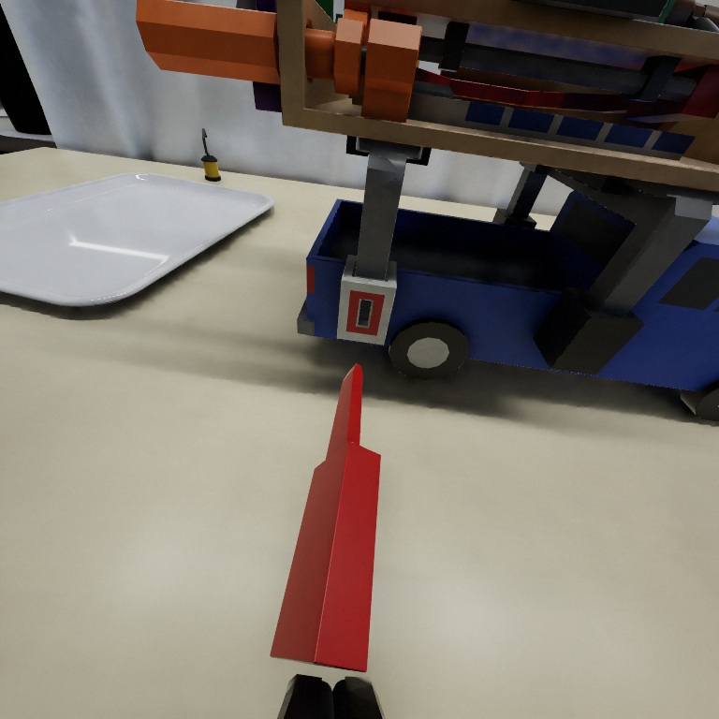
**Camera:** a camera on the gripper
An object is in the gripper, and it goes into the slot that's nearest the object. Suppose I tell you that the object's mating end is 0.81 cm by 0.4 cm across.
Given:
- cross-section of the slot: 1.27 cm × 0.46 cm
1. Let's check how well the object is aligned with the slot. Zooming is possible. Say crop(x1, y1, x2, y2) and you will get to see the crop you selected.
crop(290, 260, 480, 450)
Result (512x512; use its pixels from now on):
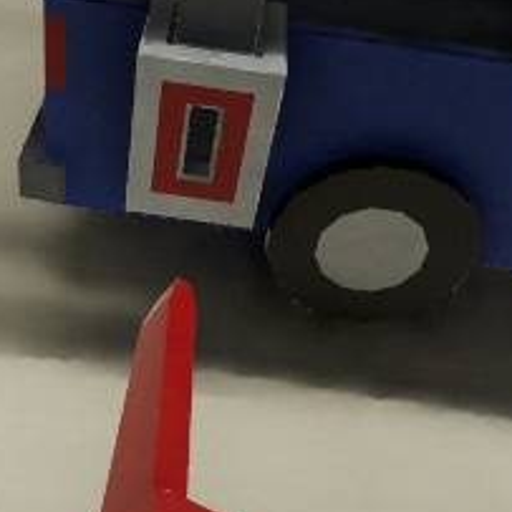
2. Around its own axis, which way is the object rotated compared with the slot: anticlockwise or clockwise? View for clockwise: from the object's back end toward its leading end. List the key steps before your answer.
Across its leading end, its midline runs from x=165, y=288 to x=180, y=296
Matched to the slot, that would run from x=164, y=291 to x=182, y=294
So it's rolled about 26° clockwise
Answer: clockwise
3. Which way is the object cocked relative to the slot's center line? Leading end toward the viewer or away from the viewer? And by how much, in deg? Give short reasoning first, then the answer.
Leading end at x=173, y=292
30 mm back along its center line: x=136, y=496
If it were straight, that would be at x=138, y=497
The difference has a component of 0.1 px toward the viewer
At about 5.14 px/mm, that's 0.1 / 5.14 = 0.0 mm
Its back end leans asin(0.0 / 30) = 0° that way
Answer: 0 degrees
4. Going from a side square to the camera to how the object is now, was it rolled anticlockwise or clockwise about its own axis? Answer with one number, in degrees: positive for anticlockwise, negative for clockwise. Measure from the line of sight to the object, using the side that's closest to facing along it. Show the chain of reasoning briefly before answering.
Across its leading end, its midline runs from x=165, y=288 to x=180, y=296
Square to the camera, that would run from x=164, y=291 to x=182, y=294
So it's rolled about 24° clockwise
Answer: -24
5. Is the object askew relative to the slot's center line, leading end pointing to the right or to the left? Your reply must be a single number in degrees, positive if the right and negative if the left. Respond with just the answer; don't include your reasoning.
1
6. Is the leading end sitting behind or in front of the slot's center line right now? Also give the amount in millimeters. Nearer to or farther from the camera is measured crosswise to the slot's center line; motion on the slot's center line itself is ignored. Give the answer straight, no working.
behind, 1.9 mm
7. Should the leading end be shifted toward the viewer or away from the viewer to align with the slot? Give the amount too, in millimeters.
toward, 1.9 mm
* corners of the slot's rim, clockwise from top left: x=189, y=106, x=222, y=111, x=210, y=181, x=179, y=177
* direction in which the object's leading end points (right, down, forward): [0.11, -0.67, 0.73]
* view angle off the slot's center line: 34 degrees
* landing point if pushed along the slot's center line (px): x=196, y=154
